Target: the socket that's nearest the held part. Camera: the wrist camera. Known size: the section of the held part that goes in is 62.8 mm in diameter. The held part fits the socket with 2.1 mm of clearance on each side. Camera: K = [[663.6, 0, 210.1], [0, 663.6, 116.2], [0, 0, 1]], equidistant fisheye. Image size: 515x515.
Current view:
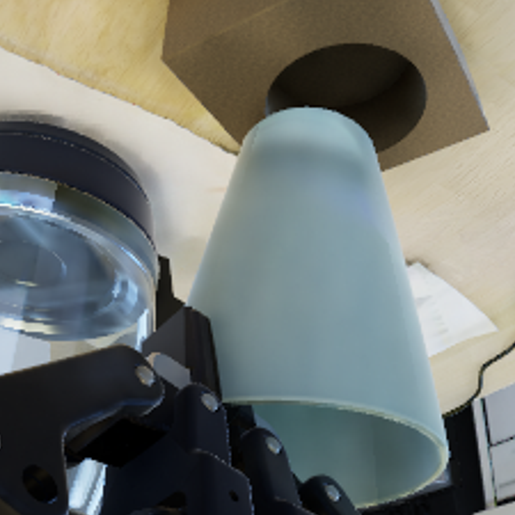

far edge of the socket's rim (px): x=351, y=159
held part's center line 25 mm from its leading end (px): x=306, y=205
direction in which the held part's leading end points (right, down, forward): [0.13, -0.63, 0.77]
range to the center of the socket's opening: 27.2 cm
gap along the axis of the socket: 18.4 mm
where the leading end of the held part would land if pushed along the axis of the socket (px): x=304, y=125

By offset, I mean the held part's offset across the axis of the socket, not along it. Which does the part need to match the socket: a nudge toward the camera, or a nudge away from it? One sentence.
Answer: It needs a nudge toward the camera.

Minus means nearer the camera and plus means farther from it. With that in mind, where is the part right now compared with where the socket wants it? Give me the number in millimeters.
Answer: +8.3 mm

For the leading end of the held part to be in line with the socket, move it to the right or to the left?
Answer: right

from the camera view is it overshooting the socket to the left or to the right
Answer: to the left

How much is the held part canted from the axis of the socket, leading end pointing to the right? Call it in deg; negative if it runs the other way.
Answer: 4

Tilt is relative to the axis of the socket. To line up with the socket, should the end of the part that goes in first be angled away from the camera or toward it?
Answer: toward
